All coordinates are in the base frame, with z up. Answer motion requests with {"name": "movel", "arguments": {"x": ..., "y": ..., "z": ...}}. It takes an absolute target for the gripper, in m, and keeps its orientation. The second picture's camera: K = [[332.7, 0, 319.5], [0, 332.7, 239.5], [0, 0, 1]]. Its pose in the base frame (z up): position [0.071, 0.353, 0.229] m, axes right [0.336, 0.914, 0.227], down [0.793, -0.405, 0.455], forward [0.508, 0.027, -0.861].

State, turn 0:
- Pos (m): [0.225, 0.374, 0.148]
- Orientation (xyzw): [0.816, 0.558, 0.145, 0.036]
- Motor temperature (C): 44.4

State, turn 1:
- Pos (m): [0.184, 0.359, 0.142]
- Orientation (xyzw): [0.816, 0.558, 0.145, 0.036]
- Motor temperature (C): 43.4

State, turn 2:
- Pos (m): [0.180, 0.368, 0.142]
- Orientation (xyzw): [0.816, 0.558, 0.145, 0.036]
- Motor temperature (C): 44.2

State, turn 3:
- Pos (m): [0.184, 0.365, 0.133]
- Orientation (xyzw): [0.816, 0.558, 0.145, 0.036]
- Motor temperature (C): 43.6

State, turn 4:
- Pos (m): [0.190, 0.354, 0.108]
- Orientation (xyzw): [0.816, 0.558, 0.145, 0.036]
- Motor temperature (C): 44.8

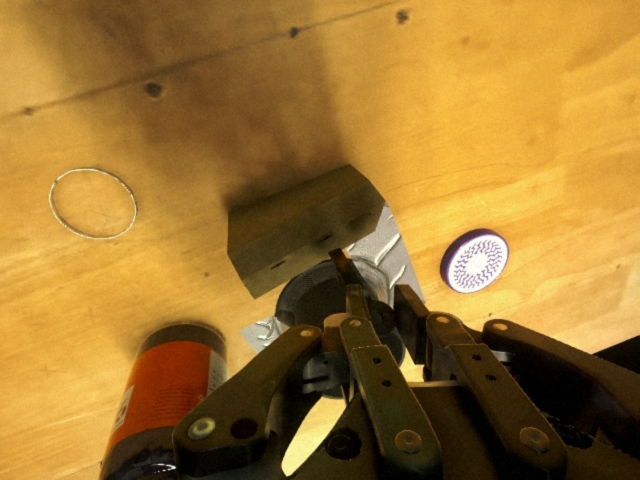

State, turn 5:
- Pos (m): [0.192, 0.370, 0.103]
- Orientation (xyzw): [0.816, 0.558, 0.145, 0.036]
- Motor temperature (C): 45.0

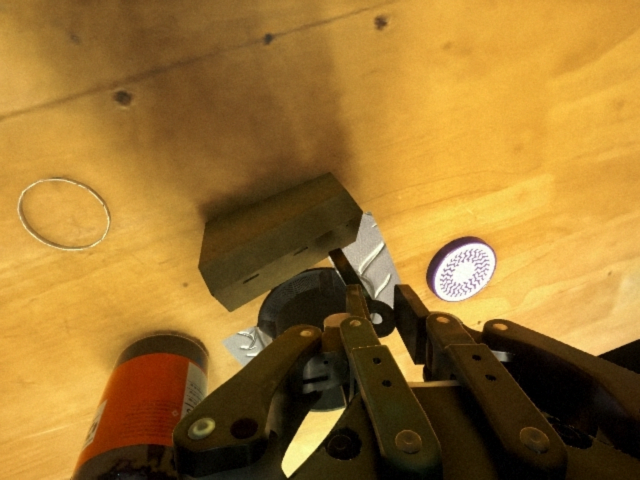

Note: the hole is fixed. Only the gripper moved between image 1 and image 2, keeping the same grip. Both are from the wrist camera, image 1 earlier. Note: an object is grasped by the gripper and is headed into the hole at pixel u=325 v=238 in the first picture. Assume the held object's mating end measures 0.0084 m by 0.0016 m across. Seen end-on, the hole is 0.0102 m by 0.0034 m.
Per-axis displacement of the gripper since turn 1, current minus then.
[0.008, 0.011, -0.039]
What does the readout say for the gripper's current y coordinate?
0.370 m
